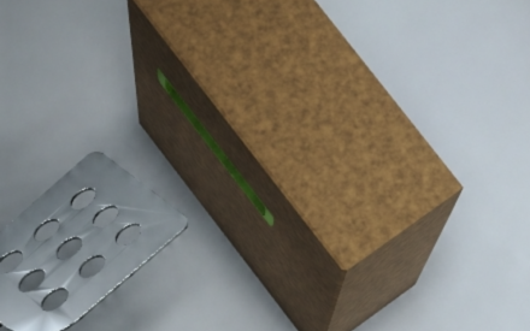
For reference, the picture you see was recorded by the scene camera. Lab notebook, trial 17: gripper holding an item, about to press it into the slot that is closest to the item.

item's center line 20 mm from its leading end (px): (63, 253)
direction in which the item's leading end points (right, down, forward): [0.66, -0.64, 0.39]
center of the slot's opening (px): (214, 147)
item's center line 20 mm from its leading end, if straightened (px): (53, 244)
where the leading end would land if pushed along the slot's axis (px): (209, 141)
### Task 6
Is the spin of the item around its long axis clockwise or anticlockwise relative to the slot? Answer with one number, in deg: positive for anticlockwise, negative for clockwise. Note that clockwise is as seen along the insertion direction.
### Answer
20.5
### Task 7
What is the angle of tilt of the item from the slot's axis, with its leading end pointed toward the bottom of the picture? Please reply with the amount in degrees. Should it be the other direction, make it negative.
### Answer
-6.3
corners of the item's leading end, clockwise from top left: (97, 147), (191, 220), (192, 222), (98, 150)
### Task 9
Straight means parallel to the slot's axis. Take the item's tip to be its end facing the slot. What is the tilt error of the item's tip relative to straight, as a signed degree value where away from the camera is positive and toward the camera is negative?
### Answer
+7.2°
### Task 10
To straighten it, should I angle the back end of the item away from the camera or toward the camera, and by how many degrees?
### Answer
Away from the camera, 7.2 degrees
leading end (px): (144, 184)
